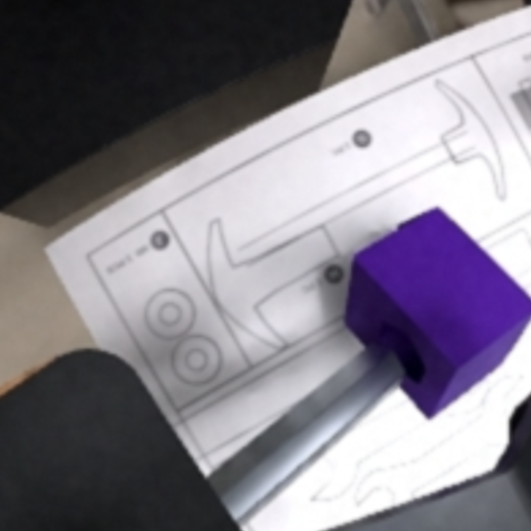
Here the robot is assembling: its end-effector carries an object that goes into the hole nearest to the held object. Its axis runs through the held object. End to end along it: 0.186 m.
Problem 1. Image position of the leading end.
(385, 365)

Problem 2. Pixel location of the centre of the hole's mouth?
(401, 352)

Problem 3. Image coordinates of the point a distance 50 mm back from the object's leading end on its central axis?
(283, 452)

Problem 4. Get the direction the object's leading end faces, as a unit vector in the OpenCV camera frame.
[0.69, -0.54, 0.49]

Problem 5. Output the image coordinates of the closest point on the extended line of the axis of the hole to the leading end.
(391, 360)

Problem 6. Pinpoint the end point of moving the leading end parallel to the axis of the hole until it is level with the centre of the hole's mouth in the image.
(395, 358)

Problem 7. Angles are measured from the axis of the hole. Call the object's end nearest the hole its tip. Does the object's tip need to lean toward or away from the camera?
It needs to lean toward the camera.

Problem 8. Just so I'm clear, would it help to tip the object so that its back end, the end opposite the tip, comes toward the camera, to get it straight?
No

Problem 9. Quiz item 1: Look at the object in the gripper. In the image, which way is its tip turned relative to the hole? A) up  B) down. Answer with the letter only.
A
